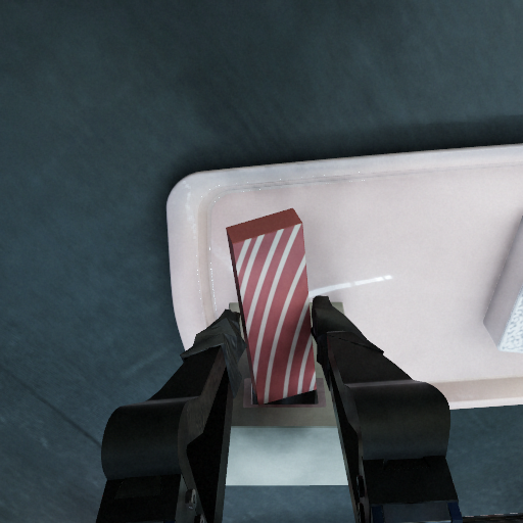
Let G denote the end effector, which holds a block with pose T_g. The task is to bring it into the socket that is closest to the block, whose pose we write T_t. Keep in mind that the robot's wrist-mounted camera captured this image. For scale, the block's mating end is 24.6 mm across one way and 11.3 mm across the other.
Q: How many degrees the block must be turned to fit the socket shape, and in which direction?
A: 14.8° clockwise

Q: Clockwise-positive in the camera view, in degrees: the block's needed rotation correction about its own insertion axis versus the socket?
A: 14.8°

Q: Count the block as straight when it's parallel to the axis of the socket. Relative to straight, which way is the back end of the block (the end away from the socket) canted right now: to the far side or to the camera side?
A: Camera side

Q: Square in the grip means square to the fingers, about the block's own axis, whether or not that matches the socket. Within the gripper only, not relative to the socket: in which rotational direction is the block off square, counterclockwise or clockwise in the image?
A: Counterclockwise

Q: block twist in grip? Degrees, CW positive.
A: -14.9°

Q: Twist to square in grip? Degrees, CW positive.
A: +14.9°

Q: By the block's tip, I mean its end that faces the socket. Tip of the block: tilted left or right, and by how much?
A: Right by 5.9°

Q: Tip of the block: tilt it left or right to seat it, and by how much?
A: Left by 5.9°

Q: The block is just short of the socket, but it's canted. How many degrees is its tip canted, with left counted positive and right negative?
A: -5.9°
